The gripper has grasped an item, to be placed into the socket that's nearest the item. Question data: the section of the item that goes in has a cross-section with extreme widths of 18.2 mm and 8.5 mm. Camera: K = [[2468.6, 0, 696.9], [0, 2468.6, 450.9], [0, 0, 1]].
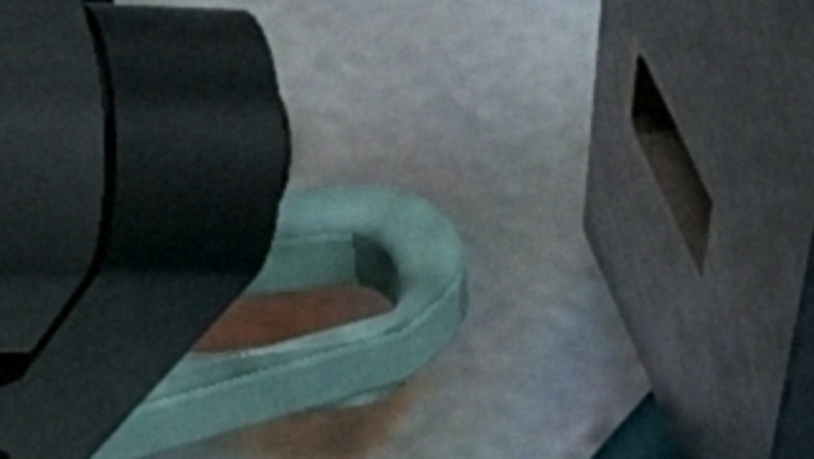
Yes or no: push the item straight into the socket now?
No. Move the item 0.50 cm up in the image. Then slide it straight in.

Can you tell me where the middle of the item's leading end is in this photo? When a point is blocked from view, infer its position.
(463, 260)

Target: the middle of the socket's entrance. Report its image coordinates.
(669, 160)

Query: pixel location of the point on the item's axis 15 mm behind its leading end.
(293, 299)

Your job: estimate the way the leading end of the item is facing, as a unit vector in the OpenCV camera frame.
[0.94, -0.24, 0.26]

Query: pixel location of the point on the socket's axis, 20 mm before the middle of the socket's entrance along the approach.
(449, 203)

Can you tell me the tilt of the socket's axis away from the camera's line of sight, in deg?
73 degrees

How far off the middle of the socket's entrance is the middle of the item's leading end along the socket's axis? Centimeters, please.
1.97 cm

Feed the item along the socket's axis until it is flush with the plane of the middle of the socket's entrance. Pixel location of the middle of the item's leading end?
(679, 216)
